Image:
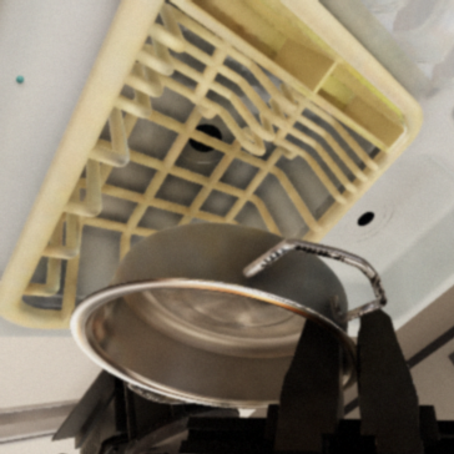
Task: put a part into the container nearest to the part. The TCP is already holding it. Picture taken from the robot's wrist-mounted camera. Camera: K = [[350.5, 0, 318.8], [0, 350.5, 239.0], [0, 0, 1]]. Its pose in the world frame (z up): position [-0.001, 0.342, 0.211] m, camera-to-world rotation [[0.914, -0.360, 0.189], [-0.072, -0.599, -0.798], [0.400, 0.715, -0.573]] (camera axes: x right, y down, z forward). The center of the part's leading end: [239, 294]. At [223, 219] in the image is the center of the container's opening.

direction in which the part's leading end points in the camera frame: [0.05, -0.73, 0.68]
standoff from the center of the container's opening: 36.9 mm
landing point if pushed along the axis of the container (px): [219, 232]
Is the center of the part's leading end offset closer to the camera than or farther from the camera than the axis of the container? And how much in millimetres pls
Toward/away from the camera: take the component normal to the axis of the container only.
7.6 mm farther
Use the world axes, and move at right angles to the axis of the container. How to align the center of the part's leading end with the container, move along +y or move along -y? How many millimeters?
7.3 mm +y
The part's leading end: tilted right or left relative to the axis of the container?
right
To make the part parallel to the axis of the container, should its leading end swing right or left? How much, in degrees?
27° left
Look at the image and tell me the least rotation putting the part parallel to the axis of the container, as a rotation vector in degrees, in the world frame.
[7, 26, 0]
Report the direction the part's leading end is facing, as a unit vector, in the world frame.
[0.44, -0.11, -0.89]
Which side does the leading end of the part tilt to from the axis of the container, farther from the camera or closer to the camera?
farther
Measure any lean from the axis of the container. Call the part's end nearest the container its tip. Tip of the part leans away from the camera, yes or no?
Yes
